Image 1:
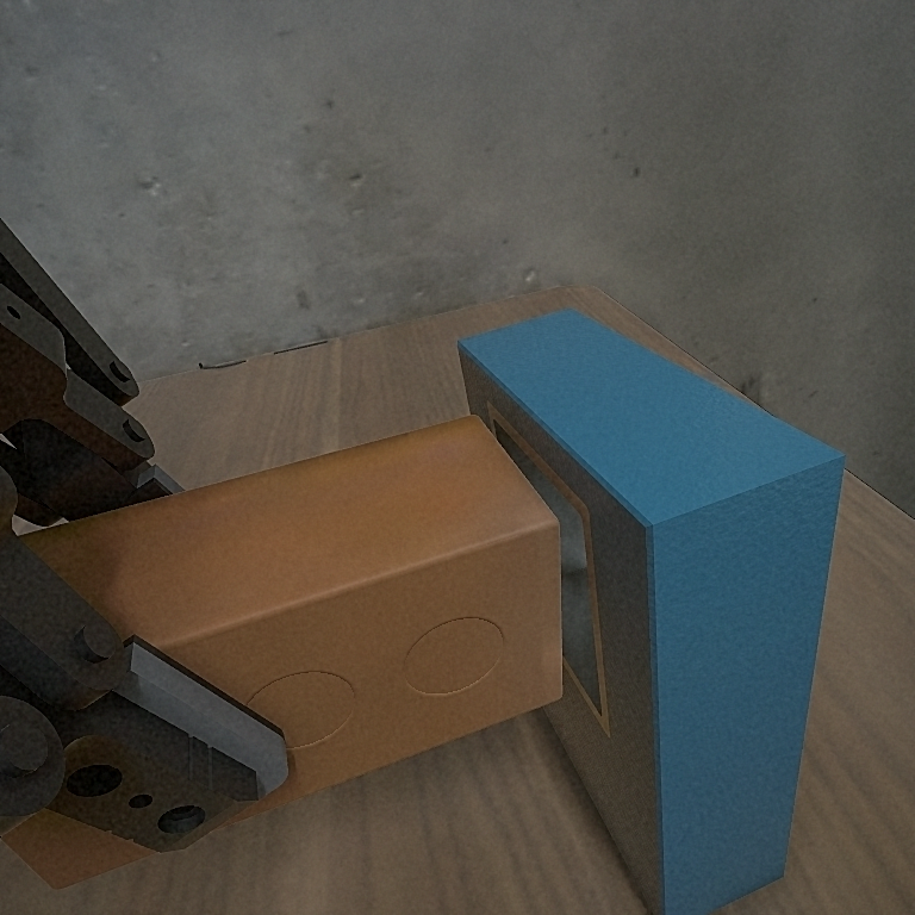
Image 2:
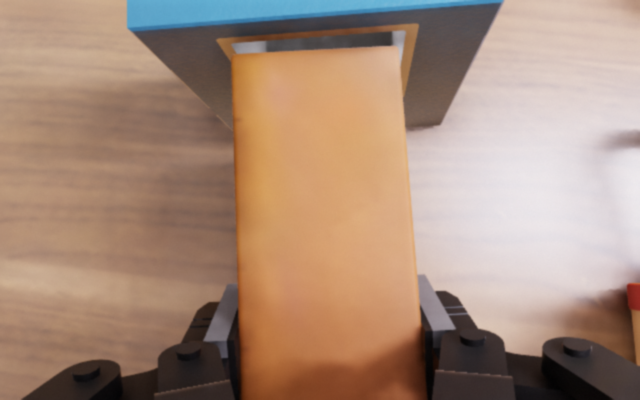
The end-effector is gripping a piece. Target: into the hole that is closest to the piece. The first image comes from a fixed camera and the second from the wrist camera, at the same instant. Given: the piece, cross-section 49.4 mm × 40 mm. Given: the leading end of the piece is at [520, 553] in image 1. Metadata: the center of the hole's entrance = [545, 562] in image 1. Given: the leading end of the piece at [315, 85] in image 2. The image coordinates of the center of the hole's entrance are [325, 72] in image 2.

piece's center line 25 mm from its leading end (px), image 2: [320, 173]
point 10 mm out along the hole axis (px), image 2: [326, 107]
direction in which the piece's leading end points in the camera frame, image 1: [0.94, -0.26, 0.21]

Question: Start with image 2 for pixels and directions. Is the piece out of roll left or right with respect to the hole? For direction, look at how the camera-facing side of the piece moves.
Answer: right

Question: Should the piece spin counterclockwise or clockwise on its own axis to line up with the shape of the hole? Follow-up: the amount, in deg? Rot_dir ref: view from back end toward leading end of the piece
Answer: 5° counterclockwise

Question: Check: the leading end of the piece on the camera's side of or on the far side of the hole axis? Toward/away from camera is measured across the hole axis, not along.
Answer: camera's side

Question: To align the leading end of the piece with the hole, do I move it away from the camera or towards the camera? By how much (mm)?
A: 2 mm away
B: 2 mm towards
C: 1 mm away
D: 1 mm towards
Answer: A

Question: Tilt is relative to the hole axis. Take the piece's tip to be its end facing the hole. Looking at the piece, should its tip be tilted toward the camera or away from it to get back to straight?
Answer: toward

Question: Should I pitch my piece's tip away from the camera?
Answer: No.
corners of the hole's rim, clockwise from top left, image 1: [492, 417], [582, 516], [602, 718], [522, 591]
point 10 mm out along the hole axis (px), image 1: [502, 578]
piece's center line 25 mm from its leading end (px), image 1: [408, 589]
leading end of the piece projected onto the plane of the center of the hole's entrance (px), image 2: [315, 70]
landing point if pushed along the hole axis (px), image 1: [539, 546]

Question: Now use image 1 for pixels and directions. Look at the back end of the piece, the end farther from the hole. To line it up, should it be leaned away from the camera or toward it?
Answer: Away

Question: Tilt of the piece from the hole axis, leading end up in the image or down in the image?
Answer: down

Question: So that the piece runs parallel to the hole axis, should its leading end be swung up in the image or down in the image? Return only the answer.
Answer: up
